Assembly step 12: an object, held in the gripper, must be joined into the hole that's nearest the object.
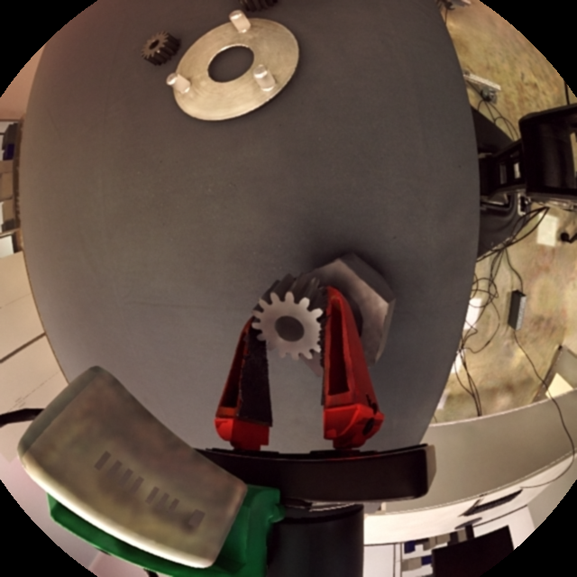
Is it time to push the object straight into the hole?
Not yet. Tilt the object's tail end 24° up in the image and 5° away from the camera, pivoting on its leading end. Shift the object 14.7 mm down in the image and 8.0 mm towards the camera. Then push it straight in.

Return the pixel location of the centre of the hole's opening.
(328, 321)

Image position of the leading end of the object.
(301, 305)

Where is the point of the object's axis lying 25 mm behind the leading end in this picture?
(289, 328)

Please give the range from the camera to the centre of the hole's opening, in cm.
14.9 cm

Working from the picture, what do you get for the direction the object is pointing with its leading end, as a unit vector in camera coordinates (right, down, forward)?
[0.30, -0.41, 0.86]

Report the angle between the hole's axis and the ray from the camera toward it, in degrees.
25°

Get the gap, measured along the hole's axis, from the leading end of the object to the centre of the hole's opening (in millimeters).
11.8 mm

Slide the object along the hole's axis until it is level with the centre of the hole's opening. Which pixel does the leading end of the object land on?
(310, 303)

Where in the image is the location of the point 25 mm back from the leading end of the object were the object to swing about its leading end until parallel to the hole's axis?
(277, 311)
